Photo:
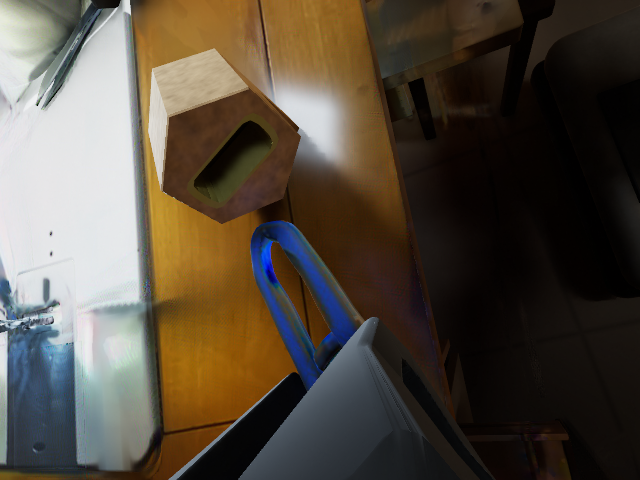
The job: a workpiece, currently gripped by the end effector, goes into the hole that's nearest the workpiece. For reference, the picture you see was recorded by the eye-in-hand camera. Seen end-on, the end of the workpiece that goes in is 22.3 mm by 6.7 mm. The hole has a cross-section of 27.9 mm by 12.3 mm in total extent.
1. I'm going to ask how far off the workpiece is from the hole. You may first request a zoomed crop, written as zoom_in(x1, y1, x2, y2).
zoom_in(140, 60, 500, 420)
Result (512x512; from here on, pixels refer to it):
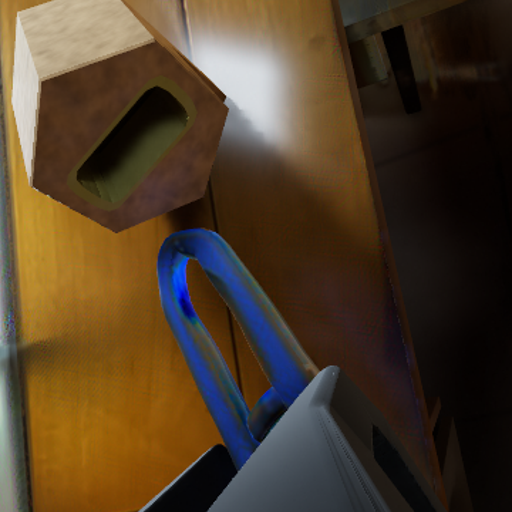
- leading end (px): (174, 238)
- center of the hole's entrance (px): (133, 147)
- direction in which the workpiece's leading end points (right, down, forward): [-0.49, -0.76, 0.43]
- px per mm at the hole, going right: 4.7
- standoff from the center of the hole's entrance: 10.1 mm
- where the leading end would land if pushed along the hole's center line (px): (161, 214)
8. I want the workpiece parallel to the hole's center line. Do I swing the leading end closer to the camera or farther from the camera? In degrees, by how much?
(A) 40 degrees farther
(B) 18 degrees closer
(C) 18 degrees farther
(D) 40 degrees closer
C
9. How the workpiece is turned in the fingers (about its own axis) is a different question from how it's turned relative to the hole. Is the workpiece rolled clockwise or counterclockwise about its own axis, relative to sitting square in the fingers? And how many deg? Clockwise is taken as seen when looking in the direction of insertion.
0 degrees
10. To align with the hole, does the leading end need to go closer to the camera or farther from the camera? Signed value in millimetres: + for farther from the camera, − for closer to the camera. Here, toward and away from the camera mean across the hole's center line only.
-19.3
